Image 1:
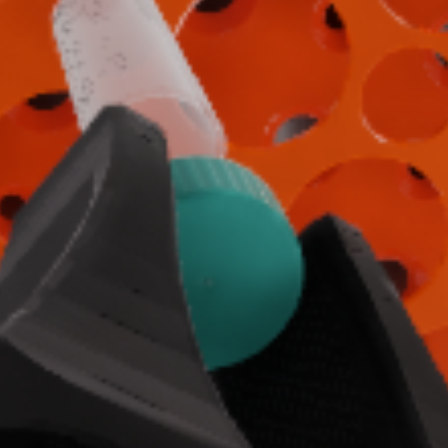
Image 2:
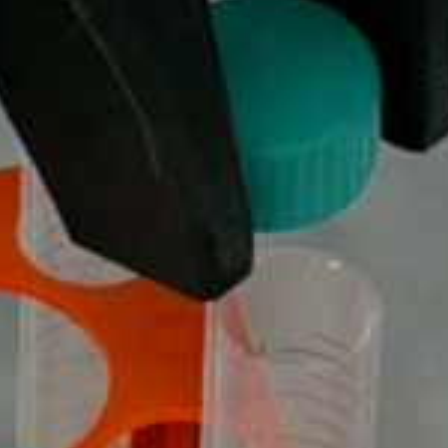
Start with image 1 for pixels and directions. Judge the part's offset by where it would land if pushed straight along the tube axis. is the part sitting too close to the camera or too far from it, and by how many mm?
too far from the camera, 3.7 mm

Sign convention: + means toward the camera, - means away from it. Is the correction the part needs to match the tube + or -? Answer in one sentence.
The correction is +.
